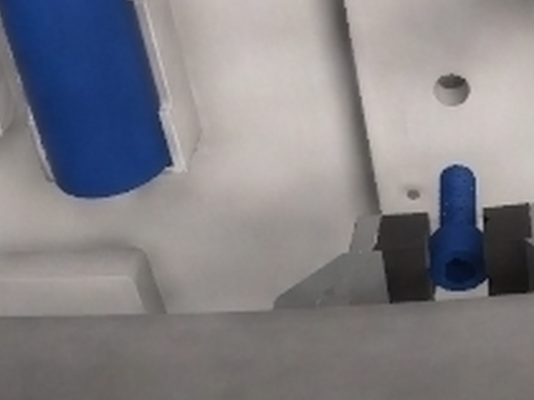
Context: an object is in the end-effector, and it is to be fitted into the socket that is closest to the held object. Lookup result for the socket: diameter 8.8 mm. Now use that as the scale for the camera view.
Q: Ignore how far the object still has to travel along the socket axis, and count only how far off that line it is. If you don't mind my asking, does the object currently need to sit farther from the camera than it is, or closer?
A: closer
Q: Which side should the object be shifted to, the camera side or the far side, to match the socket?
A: The camera side, 3.3 mm.
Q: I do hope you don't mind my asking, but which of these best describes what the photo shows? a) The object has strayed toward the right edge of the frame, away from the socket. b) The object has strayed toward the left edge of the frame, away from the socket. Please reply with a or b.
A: a
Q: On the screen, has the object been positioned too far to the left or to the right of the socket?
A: It has been positioned too far to the right.
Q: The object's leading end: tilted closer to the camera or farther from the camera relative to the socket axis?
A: Closer
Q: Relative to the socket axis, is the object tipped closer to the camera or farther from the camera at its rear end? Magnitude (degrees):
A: 7° farther
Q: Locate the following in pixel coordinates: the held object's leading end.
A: [457, 178]
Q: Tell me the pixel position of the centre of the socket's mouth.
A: [451, 90]
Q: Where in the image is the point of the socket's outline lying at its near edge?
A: [451, 75]
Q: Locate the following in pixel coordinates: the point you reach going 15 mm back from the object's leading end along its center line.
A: [458, 226]
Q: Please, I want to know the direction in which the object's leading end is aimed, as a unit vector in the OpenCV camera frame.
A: [0.00, -0.57, 0.82]
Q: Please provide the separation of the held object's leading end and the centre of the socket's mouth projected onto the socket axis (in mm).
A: 32.8
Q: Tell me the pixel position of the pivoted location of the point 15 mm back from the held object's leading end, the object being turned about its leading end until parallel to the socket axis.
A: [457, 219]
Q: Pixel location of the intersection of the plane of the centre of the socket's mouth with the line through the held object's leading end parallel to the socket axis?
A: [456, 102]
